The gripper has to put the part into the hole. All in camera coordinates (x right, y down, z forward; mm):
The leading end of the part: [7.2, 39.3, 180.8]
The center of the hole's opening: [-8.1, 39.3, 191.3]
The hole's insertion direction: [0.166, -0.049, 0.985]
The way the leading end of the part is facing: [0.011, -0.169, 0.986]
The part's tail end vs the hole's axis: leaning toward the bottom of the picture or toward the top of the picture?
down
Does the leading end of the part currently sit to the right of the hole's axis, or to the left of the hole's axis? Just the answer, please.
right
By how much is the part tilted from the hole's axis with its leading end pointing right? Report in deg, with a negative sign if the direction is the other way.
-9
